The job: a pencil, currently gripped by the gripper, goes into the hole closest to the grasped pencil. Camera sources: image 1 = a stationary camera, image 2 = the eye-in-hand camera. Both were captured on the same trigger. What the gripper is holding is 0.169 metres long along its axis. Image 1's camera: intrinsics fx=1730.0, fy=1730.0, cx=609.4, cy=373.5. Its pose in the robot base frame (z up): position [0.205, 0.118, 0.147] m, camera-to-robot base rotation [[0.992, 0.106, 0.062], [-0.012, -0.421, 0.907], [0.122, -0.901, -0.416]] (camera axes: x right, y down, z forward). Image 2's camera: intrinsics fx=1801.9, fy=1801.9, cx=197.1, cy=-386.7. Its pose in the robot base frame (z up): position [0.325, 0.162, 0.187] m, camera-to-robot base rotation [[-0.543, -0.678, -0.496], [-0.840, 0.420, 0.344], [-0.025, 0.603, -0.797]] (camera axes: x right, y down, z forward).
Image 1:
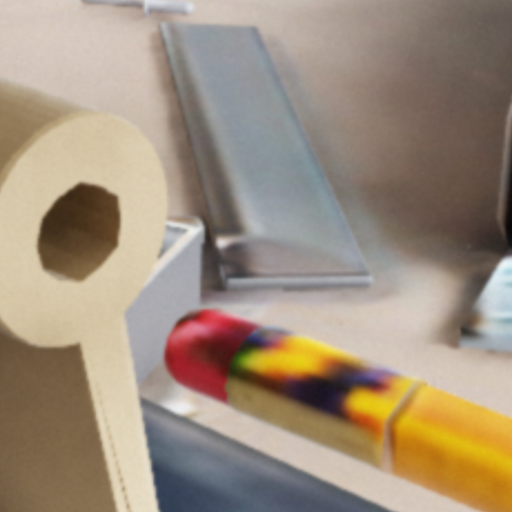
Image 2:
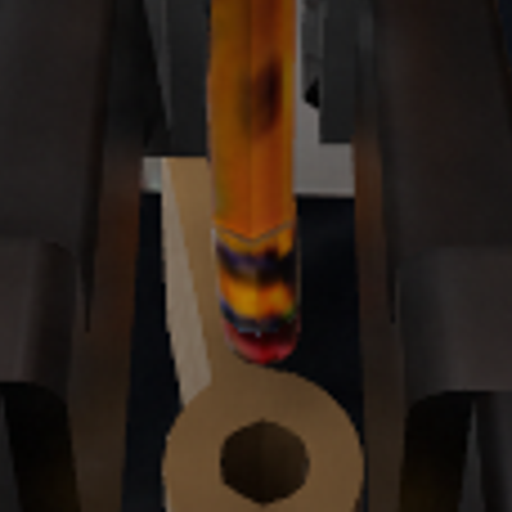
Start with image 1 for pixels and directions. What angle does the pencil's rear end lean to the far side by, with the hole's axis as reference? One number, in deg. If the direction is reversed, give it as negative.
1
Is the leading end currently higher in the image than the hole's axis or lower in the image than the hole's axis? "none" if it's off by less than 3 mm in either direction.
Lower
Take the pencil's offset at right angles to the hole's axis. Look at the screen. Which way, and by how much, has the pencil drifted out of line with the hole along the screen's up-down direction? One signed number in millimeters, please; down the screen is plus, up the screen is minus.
+5.3 mm
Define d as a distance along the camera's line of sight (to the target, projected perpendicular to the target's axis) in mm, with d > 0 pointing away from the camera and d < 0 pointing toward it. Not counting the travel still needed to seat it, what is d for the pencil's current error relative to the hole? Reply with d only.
3.6
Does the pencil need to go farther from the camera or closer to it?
Closer to the camera, by 3.6 mm.
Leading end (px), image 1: [188, 342]
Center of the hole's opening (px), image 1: [80, 232]
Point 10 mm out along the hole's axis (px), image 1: [167, 266]
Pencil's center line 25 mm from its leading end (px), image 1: [430, 439]
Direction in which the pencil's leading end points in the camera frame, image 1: [-0.86, -0.31, 0.41]
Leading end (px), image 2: [261, 340]
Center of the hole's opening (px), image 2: [263, 461]
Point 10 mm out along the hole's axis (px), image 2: [264, 410]
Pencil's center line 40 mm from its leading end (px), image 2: [254, 90]
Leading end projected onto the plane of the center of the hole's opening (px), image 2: [260, 403]
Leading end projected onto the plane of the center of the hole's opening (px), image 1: [84, 299]
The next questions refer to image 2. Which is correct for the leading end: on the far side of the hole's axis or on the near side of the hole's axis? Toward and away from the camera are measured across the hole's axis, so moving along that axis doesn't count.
Far side
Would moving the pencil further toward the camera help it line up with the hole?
Yes
